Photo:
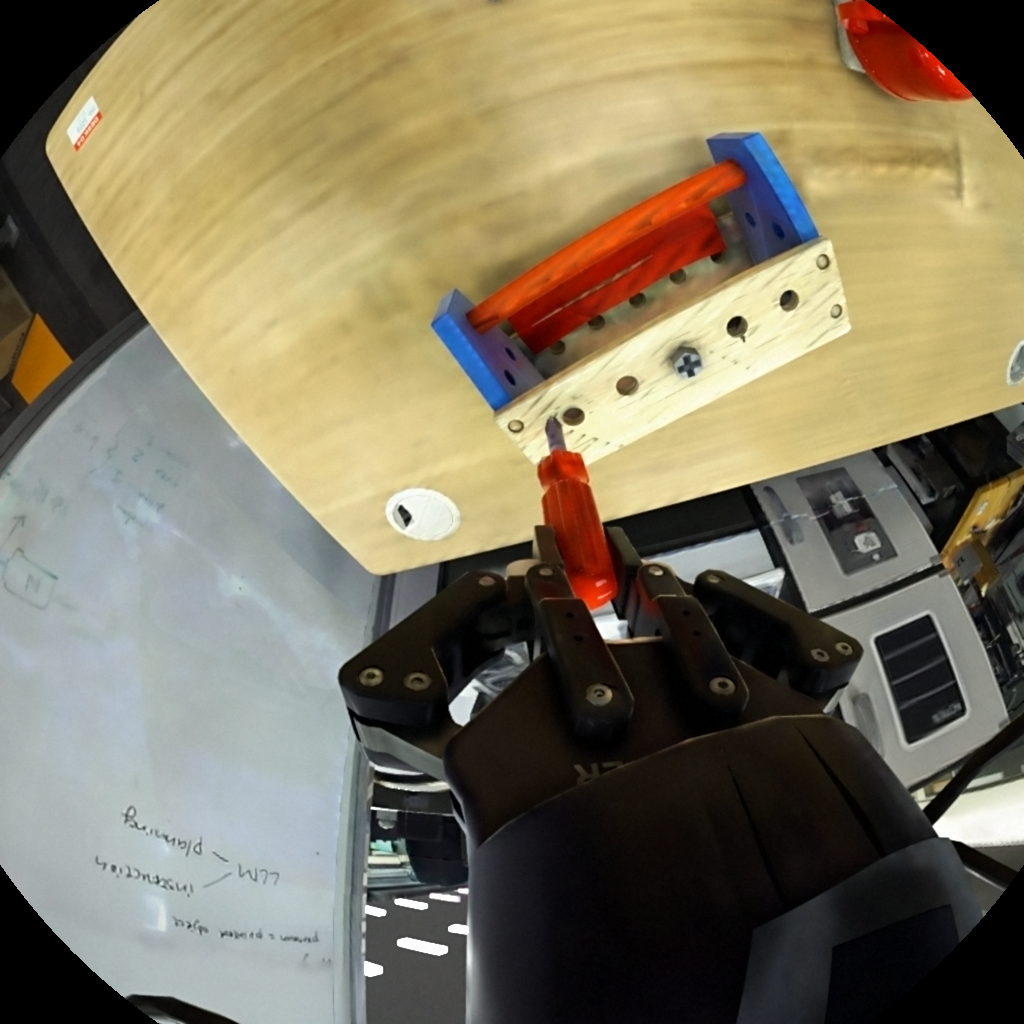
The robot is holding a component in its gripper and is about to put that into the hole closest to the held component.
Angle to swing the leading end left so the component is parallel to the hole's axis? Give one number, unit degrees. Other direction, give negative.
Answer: -2

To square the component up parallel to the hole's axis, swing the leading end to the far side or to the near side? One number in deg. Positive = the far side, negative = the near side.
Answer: -7

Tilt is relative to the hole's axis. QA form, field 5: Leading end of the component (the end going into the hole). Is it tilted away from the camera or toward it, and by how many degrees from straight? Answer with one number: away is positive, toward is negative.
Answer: 7°

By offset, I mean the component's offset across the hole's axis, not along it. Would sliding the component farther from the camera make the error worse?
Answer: No

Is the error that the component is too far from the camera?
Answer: No

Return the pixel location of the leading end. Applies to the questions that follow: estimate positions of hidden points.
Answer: (551, 418)

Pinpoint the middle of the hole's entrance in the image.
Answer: (574, 417)

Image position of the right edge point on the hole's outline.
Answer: (585, 415)

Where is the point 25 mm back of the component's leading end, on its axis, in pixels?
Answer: (555, 439)

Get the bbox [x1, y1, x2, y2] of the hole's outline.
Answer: [562, 407, 585, 426]

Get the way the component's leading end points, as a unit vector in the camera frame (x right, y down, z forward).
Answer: [-0.02, -0.64, 0.77]

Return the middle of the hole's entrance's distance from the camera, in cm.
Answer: 28.1 cm

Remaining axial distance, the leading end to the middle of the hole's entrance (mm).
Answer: 17 mm

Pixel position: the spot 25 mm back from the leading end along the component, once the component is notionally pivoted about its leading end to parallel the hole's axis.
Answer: (554, 444)

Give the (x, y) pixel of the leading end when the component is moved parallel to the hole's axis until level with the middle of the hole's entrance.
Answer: (549, 403)

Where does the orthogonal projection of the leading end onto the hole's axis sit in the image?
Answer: (577, 432)

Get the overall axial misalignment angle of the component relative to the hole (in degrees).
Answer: 7°
